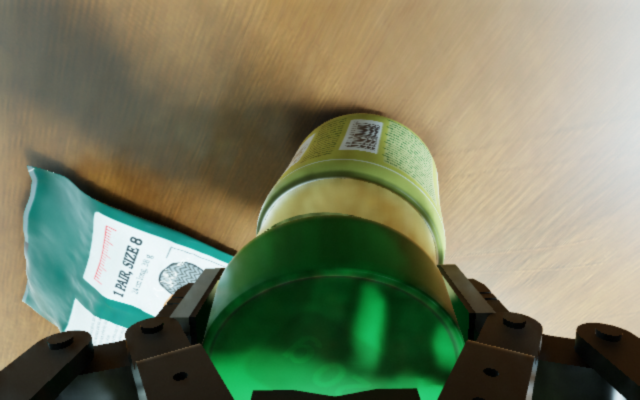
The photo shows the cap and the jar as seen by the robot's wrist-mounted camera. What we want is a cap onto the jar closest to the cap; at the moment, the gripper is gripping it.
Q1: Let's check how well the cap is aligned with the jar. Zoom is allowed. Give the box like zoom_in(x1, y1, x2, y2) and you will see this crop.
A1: zoom_in(170, 30, 540, 400)
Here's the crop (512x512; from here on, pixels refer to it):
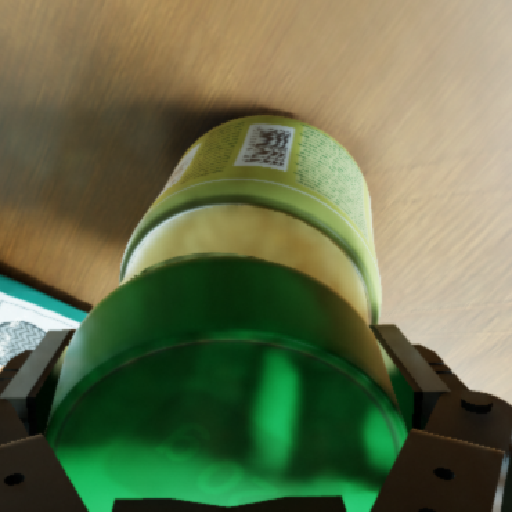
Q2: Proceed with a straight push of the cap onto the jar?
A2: No. Tilt the cap's tail end 10 degrees to the left and 6 degrees away from the viewer, pivoting on its leading end. Then push it straight on.
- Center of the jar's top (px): x=229, y=367
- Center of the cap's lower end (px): x=222, y=396
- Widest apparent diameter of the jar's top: 277 px
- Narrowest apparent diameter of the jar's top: 203 px
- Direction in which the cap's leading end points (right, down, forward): [0.00, -0.45, 0.89]
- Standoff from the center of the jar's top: 9 mm
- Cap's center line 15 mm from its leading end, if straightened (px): x=209, y=453
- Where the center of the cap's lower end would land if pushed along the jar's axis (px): x=230, y=366
